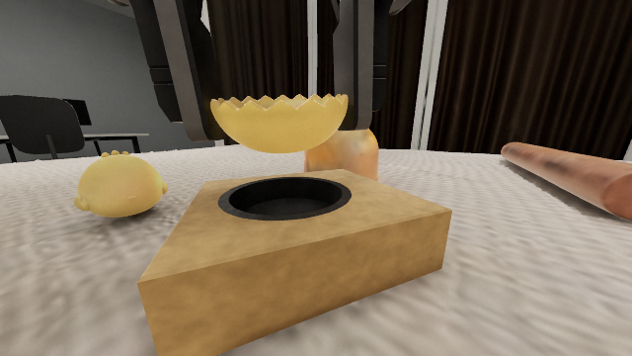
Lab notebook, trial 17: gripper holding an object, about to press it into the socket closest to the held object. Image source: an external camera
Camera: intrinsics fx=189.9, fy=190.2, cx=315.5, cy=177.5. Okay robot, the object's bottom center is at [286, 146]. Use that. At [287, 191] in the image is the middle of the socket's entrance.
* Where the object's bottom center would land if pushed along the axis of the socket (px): [288, 191]
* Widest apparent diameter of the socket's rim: 113 px
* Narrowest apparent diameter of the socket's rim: 36 px
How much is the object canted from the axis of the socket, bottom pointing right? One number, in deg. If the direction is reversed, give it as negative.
3
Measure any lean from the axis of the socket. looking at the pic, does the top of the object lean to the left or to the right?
left
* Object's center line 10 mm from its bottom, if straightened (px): [285, 120]
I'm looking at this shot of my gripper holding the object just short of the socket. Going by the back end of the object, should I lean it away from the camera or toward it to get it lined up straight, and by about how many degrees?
Away from the camera, 11°
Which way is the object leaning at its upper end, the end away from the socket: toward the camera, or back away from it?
Toward the camera
